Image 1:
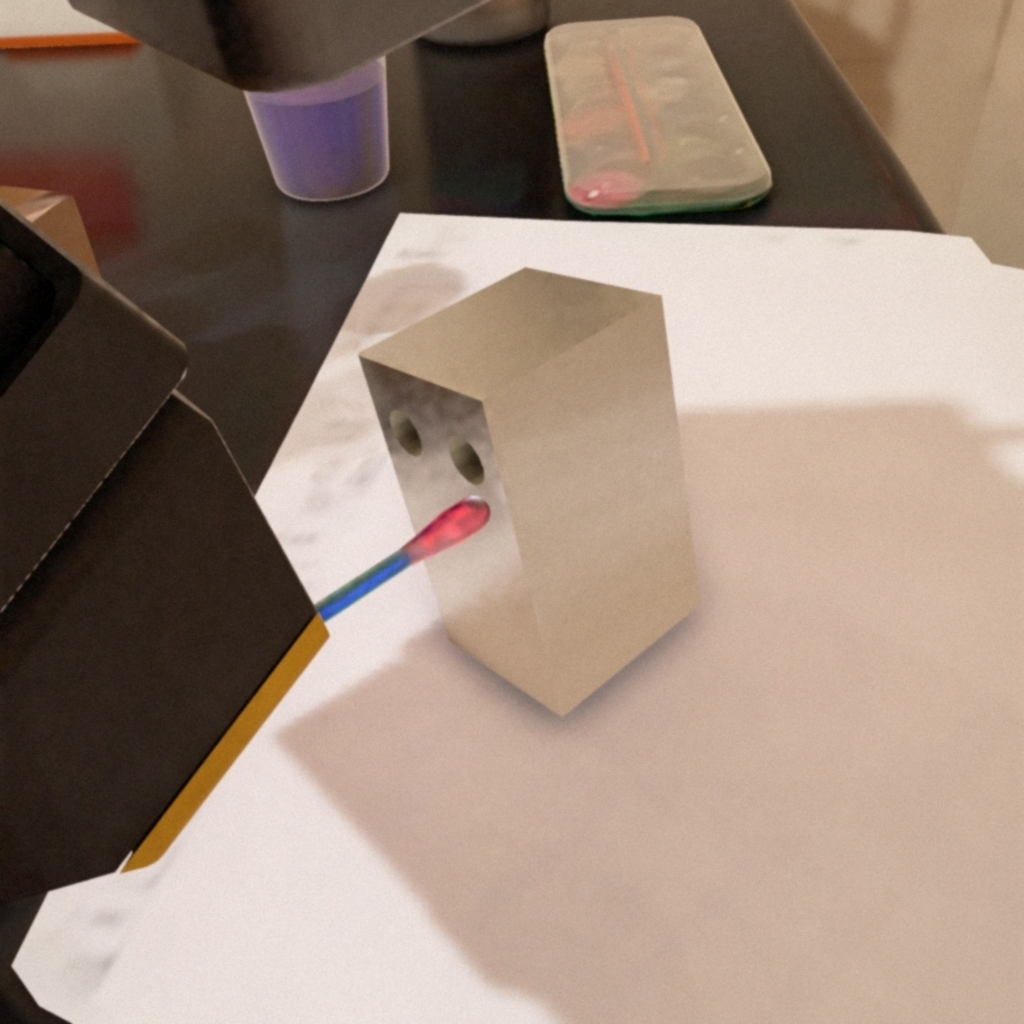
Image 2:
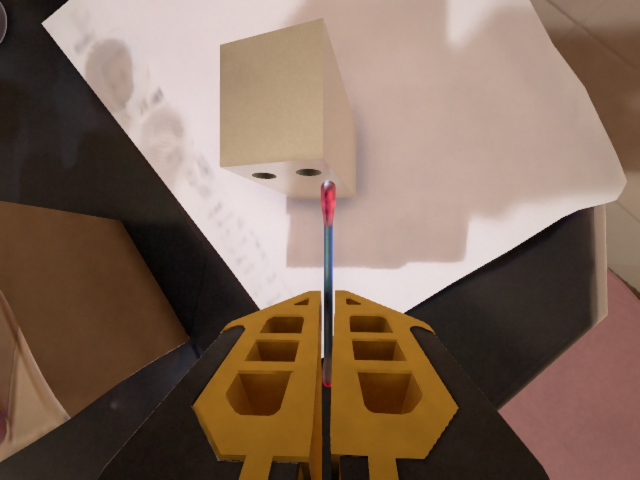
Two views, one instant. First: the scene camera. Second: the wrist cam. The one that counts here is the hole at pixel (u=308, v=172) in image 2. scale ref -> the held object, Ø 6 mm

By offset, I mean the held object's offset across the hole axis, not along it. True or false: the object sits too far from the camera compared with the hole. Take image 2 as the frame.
True
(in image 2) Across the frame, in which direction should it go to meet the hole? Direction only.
left
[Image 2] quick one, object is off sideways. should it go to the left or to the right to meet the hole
to the left
